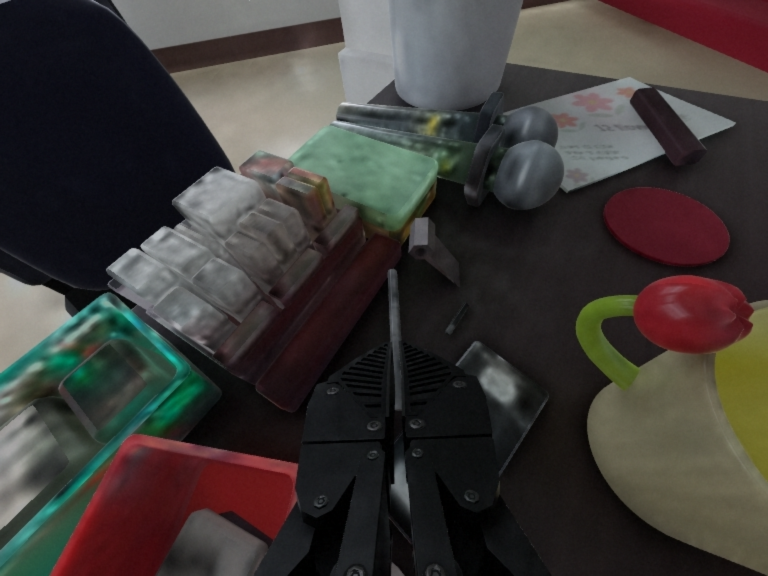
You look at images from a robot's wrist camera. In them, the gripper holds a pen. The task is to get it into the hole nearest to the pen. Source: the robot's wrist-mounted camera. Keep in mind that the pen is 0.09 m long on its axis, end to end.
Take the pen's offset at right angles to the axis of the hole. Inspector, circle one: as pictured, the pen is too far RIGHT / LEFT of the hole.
Left

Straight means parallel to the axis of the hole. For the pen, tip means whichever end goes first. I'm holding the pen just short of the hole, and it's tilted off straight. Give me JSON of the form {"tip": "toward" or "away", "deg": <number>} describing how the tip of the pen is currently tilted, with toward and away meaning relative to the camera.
{"tip": "away", "deg": 2}

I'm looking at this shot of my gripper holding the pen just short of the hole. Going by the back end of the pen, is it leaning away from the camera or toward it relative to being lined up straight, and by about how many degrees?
Toward the camera, 2°

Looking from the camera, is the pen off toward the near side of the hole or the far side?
Far side

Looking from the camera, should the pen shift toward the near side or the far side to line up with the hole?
Near side

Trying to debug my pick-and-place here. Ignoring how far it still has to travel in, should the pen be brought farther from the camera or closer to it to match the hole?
Closer

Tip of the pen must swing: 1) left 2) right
2

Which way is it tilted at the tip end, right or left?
left
